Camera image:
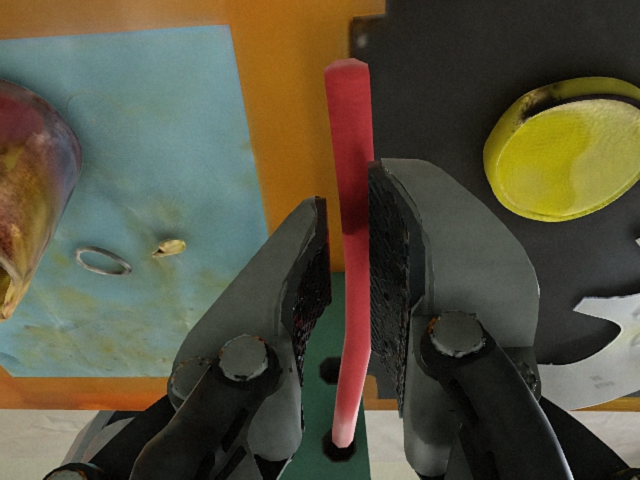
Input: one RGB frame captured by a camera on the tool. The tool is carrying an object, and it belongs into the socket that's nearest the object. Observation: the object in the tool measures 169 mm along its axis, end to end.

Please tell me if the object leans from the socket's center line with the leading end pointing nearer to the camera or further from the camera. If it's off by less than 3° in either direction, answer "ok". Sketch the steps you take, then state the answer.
Leading end at (342, 436)
50 mm back along its center line: (342, 378)
If it were straight, that would be at (340, 378)
The difference has a component of 0.0 px nearer to the camera
At about 2.63 px/mm, that's 0.0 / 2.63 = 0.0 mm
Its back end leans asin(0.0 / 50) = 0° that way
So: ok
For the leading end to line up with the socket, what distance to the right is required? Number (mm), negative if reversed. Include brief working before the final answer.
Leading end at (342, 436), socket at (338, 444)
Gap along the axis ≈ 7.9 mm
Pushed straight in, it lands at (342, 444)
Its miss has a component of 3.7 px to the right
Scale that way ≈ 2.36 px/mm
Offset = 3.7 / 2.36 = 1.6 mm
So: -1.6
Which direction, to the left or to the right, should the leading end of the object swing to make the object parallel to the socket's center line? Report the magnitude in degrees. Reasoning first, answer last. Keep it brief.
Leading end at (342, 436)
50 mm back along its center line: (342, 378)
If it were straight, that would be at (340, 378)
The difference has a component of 2.2 px to the right
At about 2.89 px/mm, that's 2.2 / 2.89 = 0.8 mm
Its back end leans asin(0.8 / 50) = 1° that way, so its leading end points to the left
So: 1° right
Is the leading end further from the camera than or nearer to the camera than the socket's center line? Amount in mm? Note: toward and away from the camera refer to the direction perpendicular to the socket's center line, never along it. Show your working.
Leading end at (342, 436), socket at (338, 444)
Gap along the axis ≈ 7.9 mm
Pushed straight in, it lands at (342, 444)
Its miss has a component of 0.3 px further from the camera
Scale that way ≈ 2.34 px/mm
Offset = 0.3 / 2.34 = 0.1 mm
So: 0.1 mm further
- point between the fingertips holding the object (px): (348, 202)
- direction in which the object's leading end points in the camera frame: [0.03, 0.67, 0.74]
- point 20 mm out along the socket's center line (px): (337, 425)
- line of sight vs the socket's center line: 22°
